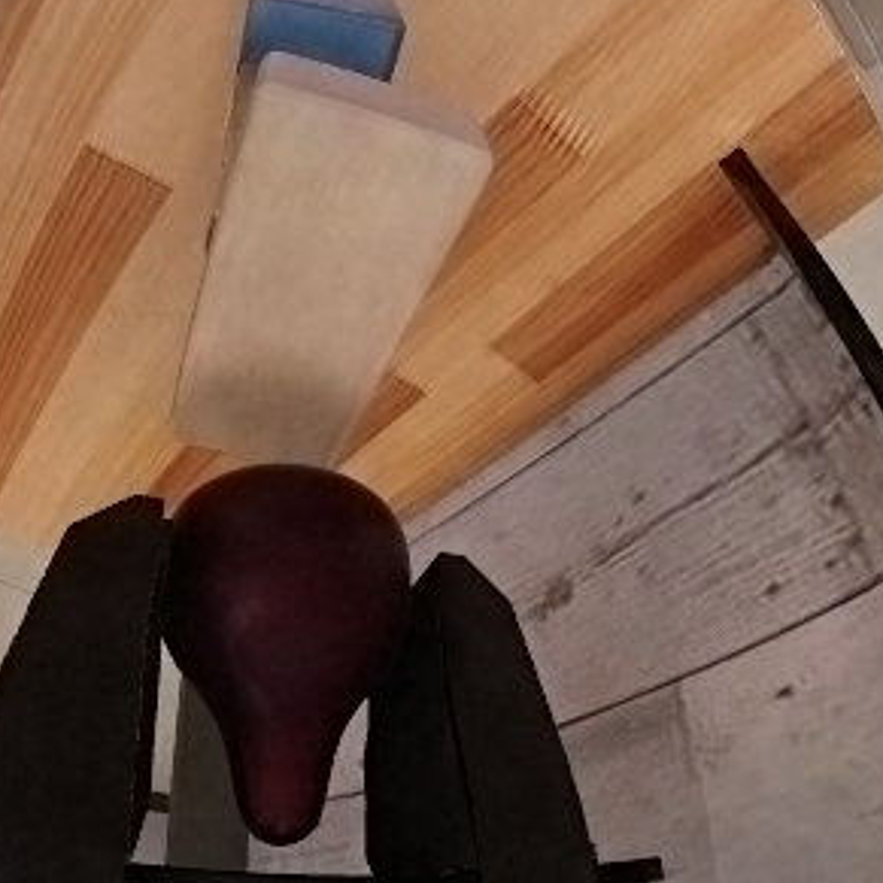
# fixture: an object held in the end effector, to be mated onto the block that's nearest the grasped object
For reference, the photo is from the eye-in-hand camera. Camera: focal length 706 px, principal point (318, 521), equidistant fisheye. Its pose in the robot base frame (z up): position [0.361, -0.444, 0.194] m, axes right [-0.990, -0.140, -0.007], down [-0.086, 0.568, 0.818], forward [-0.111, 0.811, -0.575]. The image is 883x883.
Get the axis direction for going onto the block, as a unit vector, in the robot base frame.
[0.00, 0.00, -1.00]
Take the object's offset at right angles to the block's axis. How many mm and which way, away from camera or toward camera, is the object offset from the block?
18 mm away from the camera.
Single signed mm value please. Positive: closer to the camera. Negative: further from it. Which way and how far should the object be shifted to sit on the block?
18
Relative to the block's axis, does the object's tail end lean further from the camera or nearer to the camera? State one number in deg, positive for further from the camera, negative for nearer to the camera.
1
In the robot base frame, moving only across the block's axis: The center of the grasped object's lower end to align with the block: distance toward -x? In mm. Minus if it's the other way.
0
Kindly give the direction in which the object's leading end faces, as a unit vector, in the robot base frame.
[0.02, -0.01, -1.00]
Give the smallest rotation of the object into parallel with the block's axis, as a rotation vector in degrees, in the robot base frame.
[1, 1, 0]
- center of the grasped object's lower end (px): (285, 515)
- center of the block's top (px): (303, 321)
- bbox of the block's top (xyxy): [164, 83, 502, 477]
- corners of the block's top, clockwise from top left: (257, 83), (502, 161), (332, 477), (164, 443)
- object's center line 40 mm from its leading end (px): (280, 815)
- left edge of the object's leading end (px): (188, 513)
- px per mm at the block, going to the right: 7.5
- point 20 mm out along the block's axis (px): (299, 429)
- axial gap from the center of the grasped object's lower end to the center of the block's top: 20 mm
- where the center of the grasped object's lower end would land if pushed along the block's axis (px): (289, 410)
